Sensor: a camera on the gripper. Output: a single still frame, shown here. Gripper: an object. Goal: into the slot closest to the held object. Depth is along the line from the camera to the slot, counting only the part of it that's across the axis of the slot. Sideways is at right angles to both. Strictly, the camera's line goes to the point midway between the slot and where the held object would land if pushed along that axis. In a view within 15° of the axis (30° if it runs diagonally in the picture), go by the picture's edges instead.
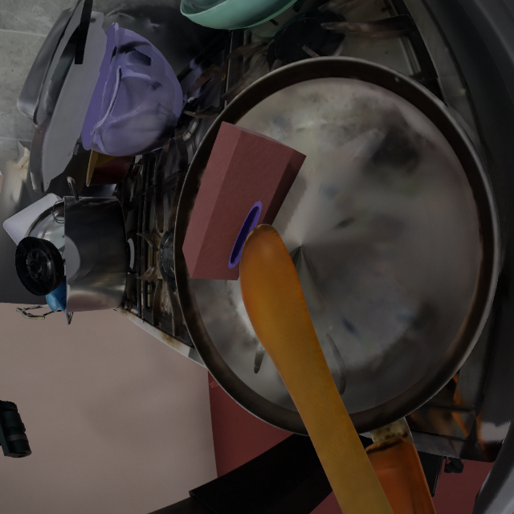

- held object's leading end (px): [246, 242]
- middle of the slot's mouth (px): [244, 236]
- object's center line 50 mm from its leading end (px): [270, 296]
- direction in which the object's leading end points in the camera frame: [-0.25, -0.54, 0.81]
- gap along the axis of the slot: 3.2 mm
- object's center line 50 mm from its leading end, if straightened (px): [284, 300]
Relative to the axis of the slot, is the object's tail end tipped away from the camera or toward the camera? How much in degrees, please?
toward, 9°
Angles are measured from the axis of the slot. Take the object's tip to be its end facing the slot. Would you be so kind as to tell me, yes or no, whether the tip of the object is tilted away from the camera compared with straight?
Yes
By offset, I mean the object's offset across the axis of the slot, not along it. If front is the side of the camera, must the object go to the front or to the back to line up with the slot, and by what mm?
To the front, 1.7 mm.
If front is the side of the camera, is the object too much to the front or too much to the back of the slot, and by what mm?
Too much to the back, 1.7 mm.
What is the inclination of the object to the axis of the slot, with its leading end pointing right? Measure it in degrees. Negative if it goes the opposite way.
5
